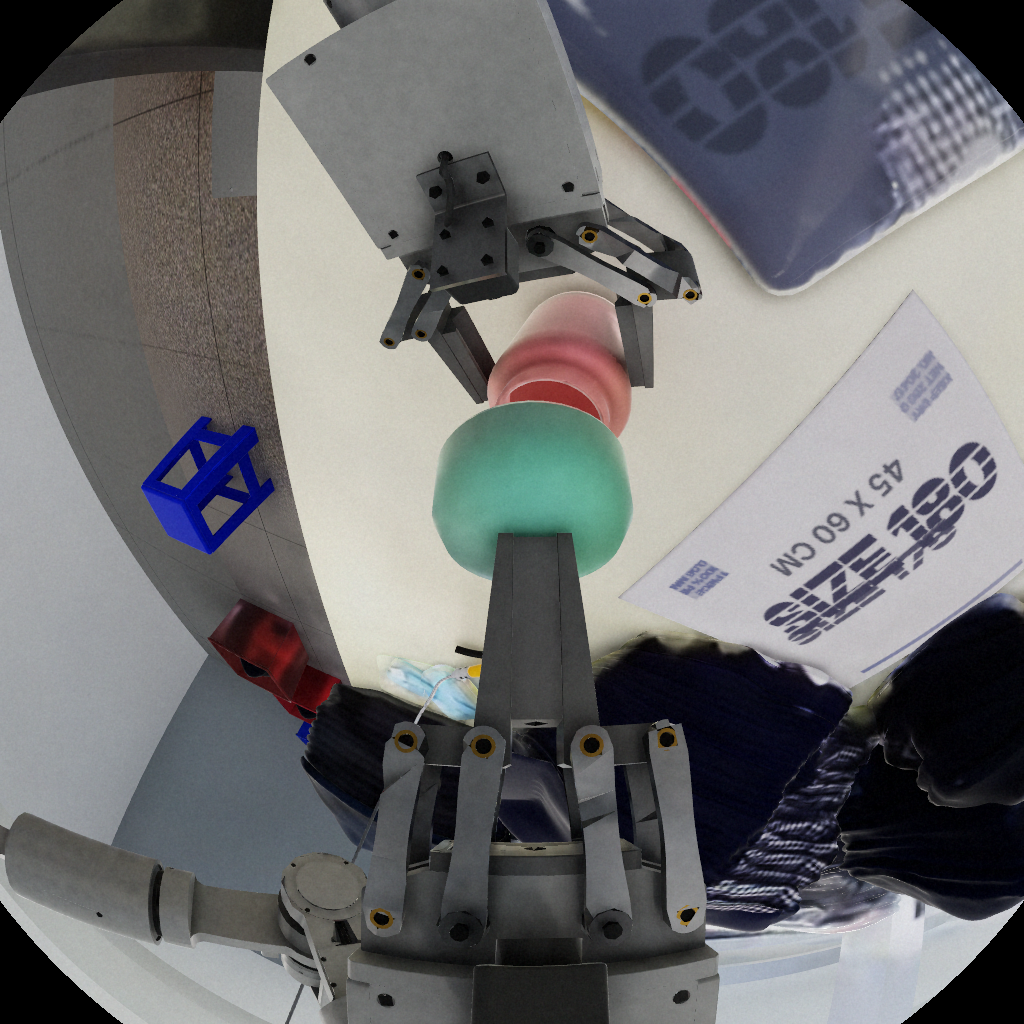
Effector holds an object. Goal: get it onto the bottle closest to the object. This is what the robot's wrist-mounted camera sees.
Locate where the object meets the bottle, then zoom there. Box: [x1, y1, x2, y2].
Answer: [340, 280, 650, 590]
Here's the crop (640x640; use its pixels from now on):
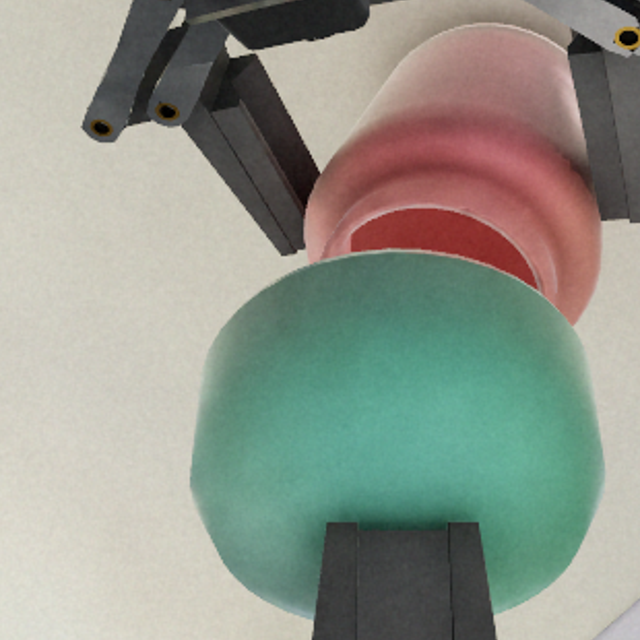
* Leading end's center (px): [396, 393]
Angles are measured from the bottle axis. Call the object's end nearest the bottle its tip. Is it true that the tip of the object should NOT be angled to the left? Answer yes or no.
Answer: yes
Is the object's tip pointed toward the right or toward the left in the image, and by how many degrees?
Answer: Toward the left, 14°
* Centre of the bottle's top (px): [432, 301]
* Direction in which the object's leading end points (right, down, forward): [0.02, -0.78, 0.63]
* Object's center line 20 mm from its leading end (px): [397, 475]
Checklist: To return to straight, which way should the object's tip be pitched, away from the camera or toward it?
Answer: The tip should be pitched 4° away from the camera.
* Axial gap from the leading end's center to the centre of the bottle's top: 47.1 mm
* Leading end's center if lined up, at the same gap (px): [390, 427]
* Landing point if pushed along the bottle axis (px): [438, 270]
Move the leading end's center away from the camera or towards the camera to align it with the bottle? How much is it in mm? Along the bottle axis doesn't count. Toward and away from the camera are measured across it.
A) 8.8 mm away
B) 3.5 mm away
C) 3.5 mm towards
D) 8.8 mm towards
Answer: A
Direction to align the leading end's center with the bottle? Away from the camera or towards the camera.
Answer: Away
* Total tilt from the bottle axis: 15 deg
